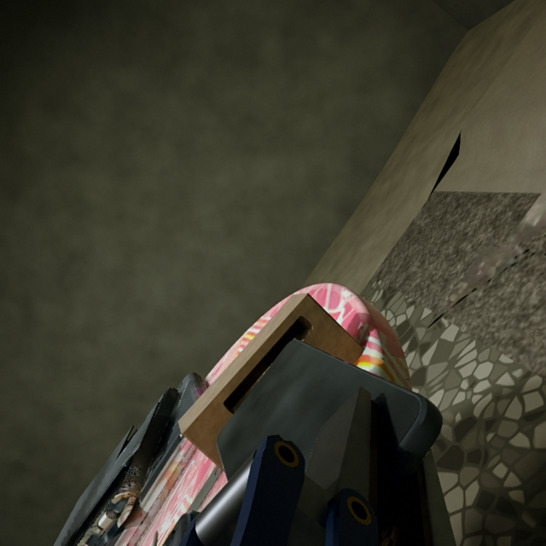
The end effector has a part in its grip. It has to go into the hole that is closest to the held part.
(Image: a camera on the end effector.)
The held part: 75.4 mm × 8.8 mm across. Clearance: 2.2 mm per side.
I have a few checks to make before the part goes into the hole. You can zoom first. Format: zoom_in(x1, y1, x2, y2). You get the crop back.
zoom_in(140, 270, 360, 490)
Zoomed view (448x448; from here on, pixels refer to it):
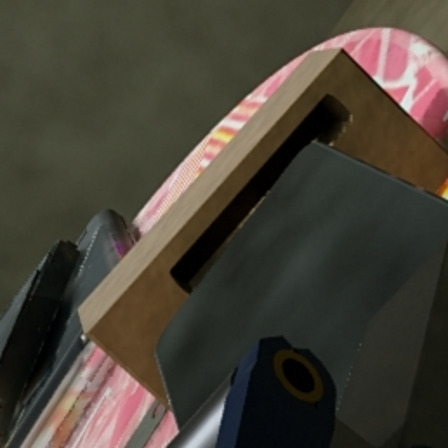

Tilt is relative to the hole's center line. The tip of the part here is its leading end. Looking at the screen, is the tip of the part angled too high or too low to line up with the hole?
Too high

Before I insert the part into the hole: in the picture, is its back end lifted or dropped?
Dropped

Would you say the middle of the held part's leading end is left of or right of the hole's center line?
Left

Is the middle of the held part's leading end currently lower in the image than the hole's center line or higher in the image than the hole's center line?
Lower

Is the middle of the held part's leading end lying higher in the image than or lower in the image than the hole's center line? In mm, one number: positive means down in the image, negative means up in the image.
11.4

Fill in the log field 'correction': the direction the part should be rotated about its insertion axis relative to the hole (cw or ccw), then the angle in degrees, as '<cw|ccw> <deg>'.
cw 5

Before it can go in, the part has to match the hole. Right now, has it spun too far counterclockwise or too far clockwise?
counterclockwise

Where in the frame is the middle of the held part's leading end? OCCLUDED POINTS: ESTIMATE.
(242, 246)

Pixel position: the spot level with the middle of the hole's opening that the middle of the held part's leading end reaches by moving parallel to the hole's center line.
(218, 230)

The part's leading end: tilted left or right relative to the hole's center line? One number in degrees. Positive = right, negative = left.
2

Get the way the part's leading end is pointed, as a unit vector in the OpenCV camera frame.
[-0.21, 0.02, 0.98]

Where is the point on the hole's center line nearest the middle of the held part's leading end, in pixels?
(292, 205)

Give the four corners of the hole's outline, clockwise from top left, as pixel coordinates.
(329, 90), (356, 117), (196, 301), (166, 274)
